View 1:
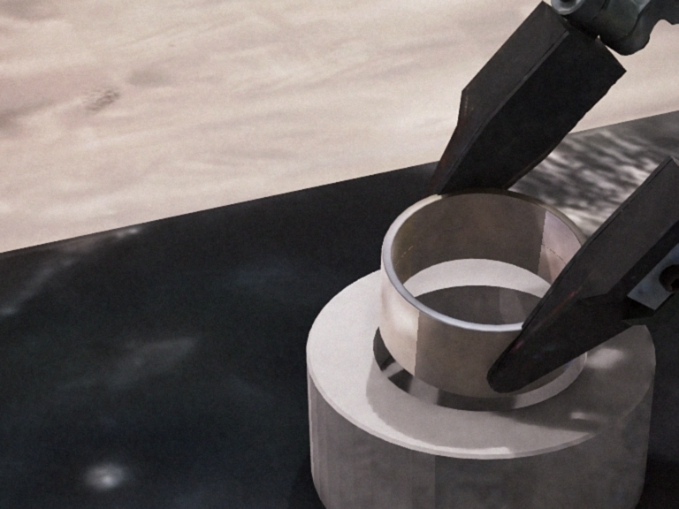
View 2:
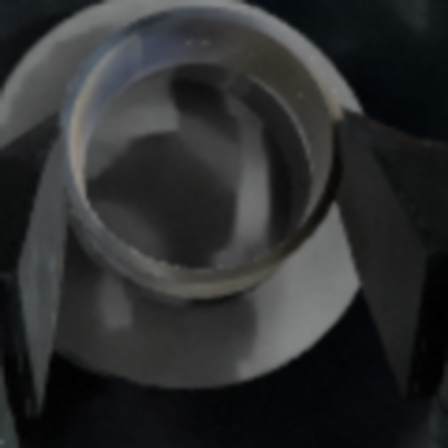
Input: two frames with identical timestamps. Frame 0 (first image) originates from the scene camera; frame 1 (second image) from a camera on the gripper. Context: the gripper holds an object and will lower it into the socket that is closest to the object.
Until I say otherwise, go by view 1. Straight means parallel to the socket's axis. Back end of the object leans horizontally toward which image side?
Right

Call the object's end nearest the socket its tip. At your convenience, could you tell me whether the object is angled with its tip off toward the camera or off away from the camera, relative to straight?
Away

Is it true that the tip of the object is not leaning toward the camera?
Yes
